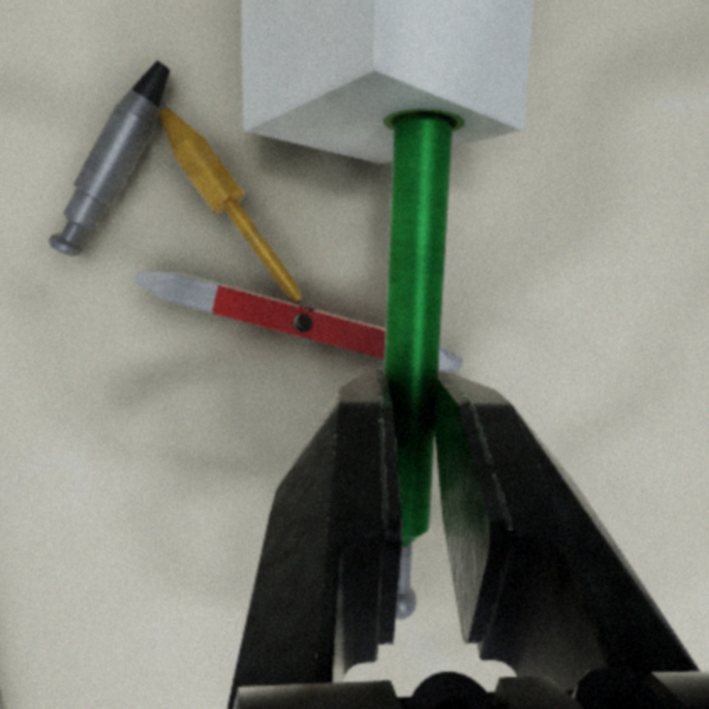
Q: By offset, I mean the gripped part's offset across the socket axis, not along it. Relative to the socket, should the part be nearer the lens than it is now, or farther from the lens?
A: Farther
